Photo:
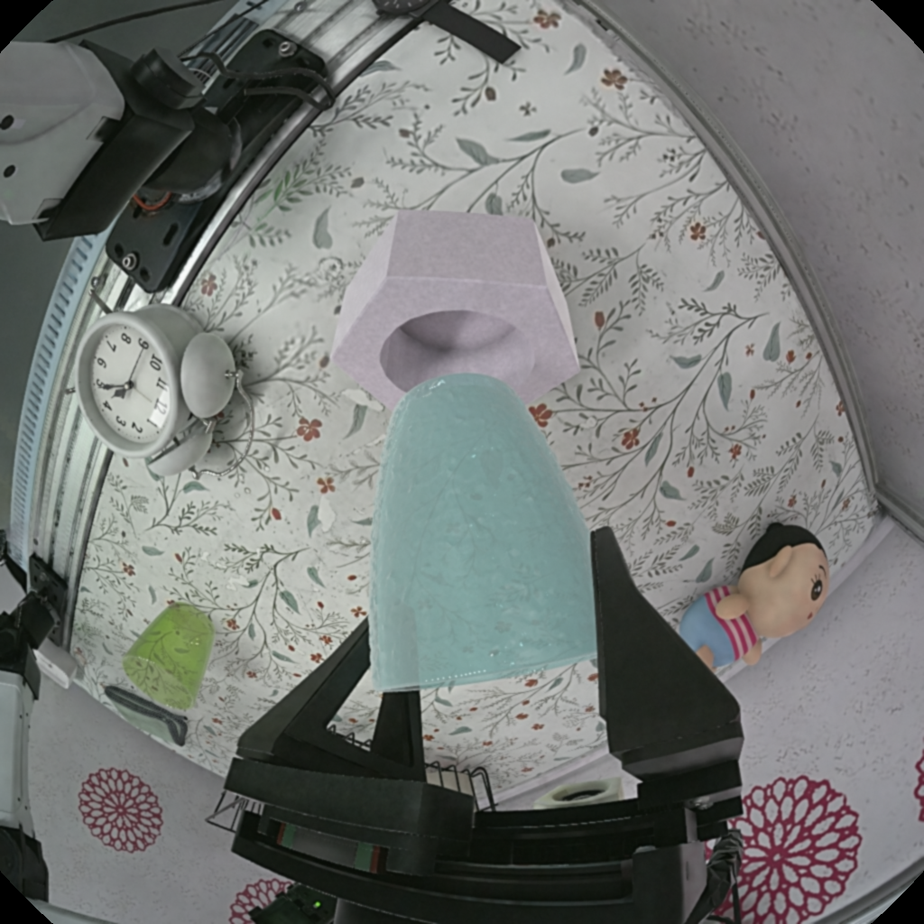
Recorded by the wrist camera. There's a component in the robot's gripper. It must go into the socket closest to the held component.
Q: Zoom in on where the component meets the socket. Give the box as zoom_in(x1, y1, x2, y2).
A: zoom_in(170, 160, 710, 700)
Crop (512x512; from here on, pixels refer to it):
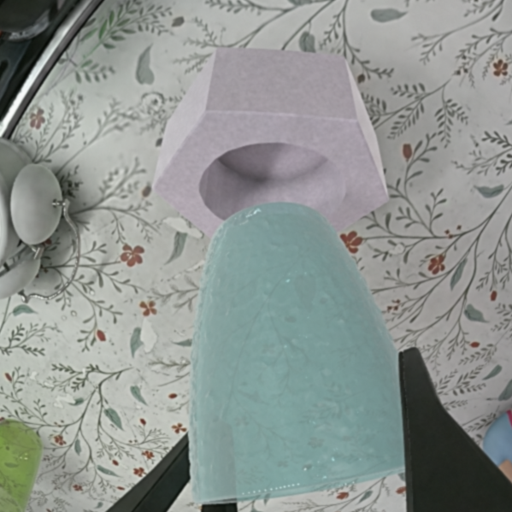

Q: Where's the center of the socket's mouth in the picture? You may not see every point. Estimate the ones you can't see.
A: (272, 193)

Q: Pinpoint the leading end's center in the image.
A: (271, 242)

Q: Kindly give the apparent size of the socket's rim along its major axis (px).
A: 146

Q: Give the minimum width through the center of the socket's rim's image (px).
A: 89

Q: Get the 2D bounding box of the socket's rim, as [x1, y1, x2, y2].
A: [199, 142, 345, 231]

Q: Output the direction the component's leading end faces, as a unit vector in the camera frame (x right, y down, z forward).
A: [-0.14, -0.85, 0.51]

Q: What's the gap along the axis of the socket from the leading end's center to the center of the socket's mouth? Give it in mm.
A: 31.2 mm

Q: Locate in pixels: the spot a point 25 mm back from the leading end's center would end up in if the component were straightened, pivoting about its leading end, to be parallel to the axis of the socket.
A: (271, 297)

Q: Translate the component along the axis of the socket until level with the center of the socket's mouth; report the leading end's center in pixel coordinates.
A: (271, 184)

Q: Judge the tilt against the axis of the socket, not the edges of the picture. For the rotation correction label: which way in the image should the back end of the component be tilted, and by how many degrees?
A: Left, 8°

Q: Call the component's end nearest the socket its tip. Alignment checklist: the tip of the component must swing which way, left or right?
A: right

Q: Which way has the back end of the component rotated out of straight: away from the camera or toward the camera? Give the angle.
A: Toward the camera, 7°

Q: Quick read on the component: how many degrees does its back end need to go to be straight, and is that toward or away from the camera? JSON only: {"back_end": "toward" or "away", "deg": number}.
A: {"back_end": "away", "deg": 7}

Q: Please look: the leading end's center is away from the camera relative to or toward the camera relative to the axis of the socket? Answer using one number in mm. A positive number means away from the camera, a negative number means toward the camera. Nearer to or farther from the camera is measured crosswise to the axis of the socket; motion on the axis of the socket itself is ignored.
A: -6.4
